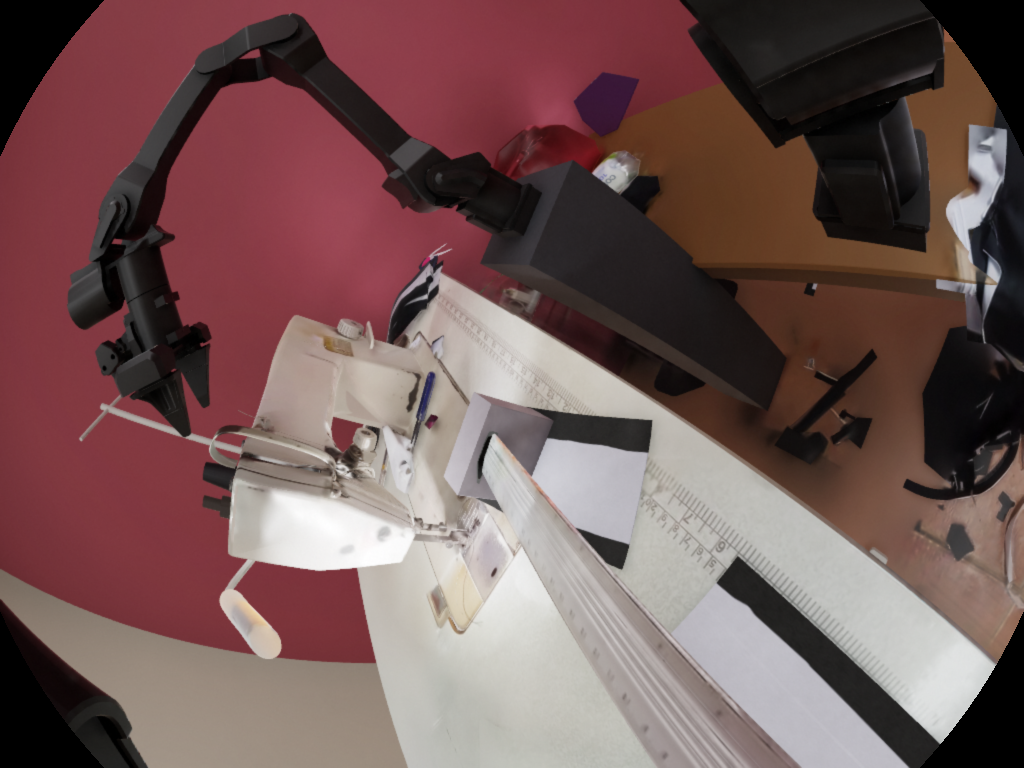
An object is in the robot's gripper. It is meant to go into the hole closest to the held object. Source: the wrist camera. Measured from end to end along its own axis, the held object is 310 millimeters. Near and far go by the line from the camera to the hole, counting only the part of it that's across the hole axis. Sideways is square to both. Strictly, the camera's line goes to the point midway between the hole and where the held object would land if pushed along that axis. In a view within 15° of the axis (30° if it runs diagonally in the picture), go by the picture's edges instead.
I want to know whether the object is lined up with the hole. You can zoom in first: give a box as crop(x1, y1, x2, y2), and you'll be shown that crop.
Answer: crop(470, 400, 600, 530)
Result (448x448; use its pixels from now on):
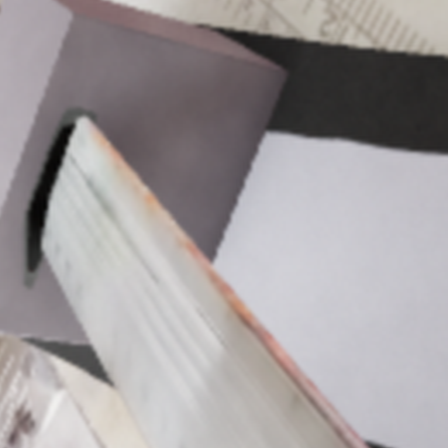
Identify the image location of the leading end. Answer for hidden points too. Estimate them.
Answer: (60, 181)
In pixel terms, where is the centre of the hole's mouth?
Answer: (47, 199)
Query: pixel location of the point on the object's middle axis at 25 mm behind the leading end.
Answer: (86, 221)
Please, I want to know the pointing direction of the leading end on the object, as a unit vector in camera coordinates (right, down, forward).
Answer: [-0.25, -0.14, 0.96]
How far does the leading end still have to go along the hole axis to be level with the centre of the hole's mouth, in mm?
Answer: 4.8 mm
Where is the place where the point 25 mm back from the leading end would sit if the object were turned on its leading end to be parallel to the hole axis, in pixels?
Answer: (116, 232)
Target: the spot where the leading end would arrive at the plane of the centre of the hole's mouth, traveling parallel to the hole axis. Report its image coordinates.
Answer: (51, 172)
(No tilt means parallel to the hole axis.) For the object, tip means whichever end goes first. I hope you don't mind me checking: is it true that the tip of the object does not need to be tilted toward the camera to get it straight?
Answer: No
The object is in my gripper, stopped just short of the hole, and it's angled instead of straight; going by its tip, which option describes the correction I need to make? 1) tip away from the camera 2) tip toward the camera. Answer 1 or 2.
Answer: 2
